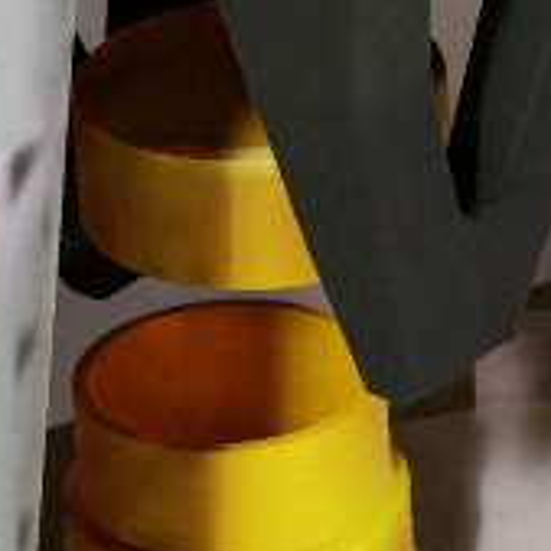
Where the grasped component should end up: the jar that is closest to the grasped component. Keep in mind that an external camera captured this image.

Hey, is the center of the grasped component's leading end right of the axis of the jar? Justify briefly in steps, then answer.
Bottom at (265, 200), jar at (227, 373)
Gap along the axis ≈ 15.2 mm
Pushed straight on, it lands at (275, 371)
Its miss has a component of 48.3 px right
Scale that way ≈ 12.86 px/mm
Offset = 48.3 / 12.86 = 3.8 mm
Answer: yes

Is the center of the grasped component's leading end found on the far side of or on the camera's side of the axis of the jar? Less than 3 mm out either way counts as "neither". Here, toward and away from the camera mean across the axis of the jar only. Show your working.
Bottom at (265, 200), jar at (227, 373)
Gap along the axis ≈ 15.2 mm
Pushed straight on, it lands at (275, 371)
Its miss has a component of 1.2 px towards the camera
Scale that way ≈ 6.24 px/mm
Offset = 1.2 / 6.24 = 0.2 mm
Answer: neither

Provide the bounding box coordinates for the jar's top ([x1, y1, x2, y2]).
[72, 298, 384, 451]

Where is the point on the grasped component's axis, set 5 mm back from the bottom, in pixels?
(261, 142)

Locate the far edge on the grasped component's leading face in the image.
(260, 117)

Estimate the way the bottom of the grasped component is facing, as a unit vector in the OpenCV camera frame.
[0.13, 0.87, 0.48]
